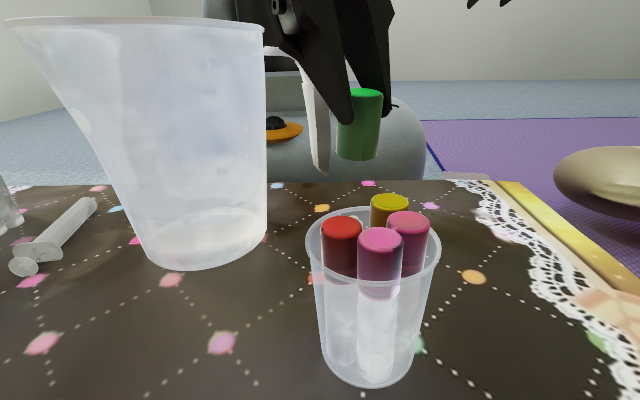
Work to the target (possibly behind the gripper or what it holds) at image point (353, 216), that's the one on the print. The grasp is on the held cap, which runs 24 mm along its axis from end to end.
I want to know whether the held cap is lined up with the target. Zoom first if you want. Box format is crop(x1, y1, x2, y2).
crop(280, 50, 480, 250)
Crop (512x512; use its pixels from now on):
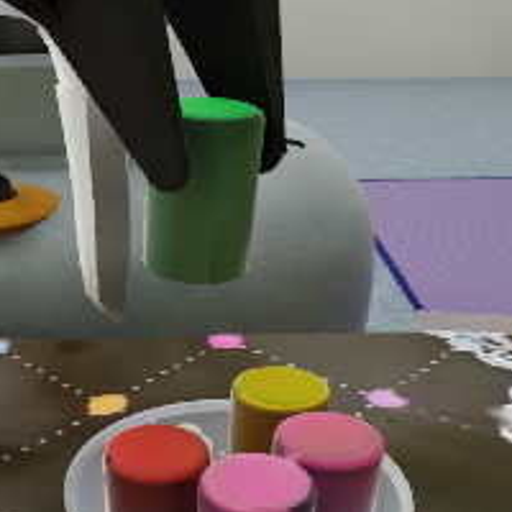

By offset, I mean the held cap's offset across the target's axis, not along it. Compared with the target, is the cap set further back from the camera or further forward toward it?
Further forward

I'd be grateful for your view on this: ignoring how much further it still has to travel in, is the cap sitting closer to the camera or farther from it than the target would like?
closer

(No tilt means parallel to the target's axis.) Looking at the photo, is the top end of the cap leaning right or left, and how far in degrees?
Right, 3°

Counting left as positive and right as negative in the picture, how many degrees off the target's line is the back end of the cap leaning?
-3°

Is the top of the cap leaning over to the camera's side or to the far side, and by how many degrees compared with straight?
To the camera's side, 3 degrees.

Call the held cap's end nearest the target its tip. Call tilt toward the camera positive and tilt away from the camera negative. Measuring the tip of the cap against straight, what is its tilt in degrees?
-3°

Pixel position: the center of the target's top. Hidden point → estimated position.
[187, 426]

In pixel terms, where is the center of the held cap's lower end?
[195, 262]

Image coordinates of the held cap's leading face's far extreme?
[195, 243]

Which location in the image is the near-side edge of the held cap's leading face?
[195, 284]

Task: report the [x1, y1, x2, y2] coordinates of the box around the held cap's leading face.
[143, 243, 248, 284]

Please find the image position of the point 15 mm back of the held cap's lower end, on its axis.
[203, 167]

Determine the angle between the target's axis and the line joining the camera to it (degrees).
59

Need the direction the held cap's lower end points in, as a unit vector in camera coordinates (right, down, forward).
[-0.02, 0.86, 0.51]

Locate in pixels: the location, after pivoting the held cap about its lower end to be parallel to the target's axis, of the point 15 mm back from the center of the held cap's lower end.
[197, 165]

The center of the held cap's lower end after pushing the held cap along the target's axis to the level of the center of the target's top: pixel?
[192, 431]
